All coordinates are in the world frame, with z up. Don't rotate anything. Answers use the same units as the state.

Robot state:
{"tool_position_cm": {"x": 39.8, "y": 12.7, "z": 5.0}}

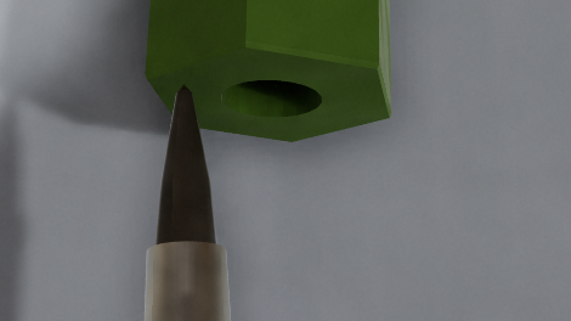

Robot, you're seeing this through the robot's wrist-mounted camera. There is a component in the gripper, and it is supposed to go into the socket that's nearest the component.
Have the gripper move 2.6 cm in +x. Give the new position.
{"x": 42.4, "y": 12.7, "z": 5.0}
